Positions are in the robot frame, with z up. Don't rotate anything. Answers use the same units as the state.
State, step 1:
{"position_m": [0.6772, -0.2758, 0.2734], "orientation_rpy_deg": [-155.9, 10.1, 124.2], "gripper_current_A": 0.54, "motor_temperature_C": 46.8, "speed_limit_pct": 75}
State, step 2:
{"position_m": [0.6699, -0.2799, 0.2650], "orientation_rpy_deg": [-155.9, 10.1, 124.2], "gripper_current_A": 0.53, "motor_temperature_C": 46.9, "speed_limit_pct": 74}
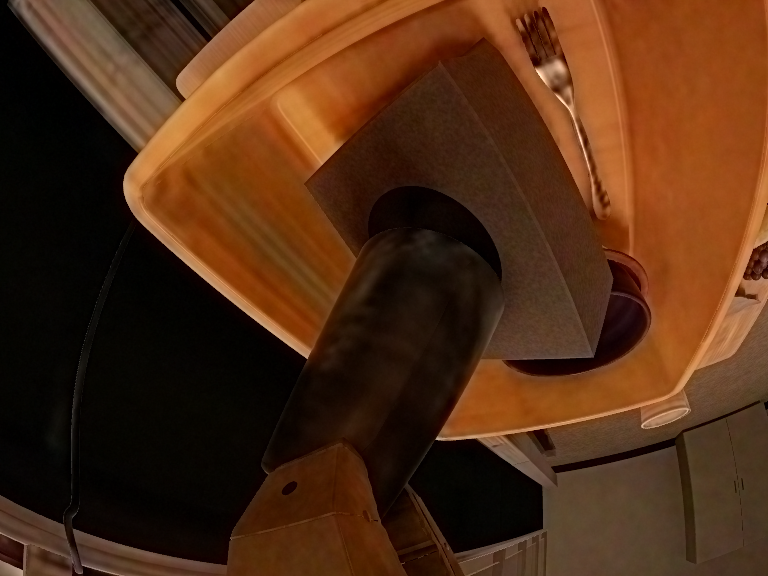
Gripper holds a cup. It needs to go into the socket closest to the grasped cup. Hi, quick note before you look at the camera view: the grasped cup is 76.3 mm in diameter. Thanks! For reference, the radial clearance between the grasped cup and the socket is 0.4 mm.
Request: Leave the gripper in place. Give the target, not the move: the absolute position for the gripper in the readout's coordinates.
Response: [0.6699, -0.2799, 0.2650]
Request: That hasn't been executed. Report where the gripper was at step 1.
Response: [0.6772, -0.2758, 0.2734]
